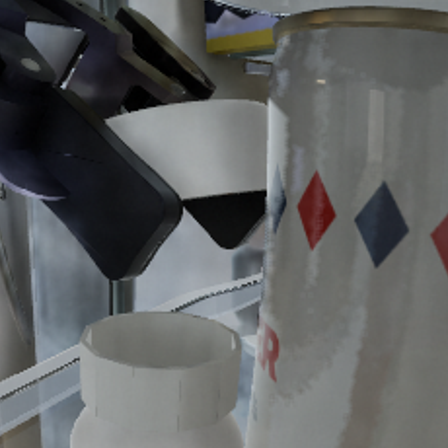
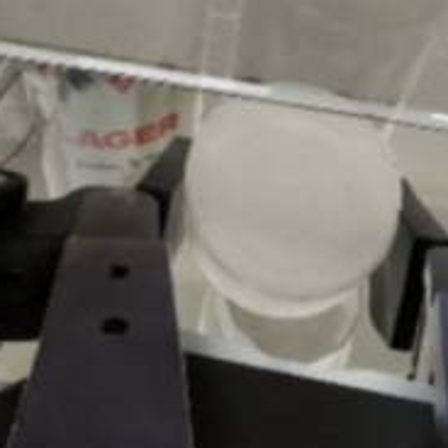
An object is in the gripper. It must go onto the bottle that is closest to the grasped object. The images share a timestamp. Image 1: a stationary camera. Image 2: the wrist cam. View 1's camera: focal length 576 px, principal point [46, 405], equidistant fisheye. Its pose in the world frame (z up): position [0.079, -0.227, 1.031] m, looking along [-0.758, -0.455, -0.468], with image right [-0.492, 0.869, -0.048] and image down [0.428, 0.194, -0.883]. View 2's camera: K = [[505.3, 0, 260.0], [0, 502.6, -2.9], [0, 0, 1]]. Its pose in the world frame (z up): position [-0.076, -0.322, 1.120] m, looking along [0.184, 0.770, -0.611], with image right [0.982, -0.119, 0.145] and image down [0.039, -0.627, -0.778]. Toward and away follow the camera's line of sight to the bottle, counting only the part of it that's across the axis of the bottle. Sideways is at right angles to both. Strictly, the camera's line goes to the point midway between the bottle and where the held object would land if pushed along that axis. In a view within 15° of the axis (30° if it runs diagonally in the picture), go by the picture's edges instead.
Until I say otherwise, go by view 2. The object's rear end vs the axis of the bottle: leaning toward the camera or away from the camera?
Toward
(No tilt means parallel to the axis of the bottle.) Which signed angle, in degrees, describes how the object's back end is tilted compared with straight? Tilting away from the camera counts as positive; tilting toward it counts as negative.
-13°
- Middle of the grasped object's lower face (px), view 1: [188, 198]
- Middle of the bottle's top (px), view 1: [161, 335]
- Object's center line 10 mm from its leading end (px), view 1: [180, 155]
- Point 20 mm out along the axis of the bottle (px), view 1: [163, 251]
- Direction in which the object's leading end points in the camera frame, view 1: [0.19, 0.94, 0.30]
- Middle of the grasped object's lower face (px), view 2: [283, 204]
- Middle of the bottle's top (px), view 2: [293, 277]
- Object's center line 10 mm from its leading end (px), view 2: [288, 189]
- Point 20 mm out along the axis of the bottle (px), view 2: [309, 241]
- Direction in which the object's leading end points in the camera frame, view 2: [-0.09, 0.63, 0.77]
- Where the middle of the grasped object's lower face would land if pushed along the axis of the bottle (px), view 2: [262, 266]
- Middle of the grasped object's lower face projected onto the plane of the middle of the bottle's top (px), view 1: [184, 327]
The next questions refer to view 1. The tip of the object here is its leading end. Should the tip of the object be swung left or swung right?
It should be swung left.
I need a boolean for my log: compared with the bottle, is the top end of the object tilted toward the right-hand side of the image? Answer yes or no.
no
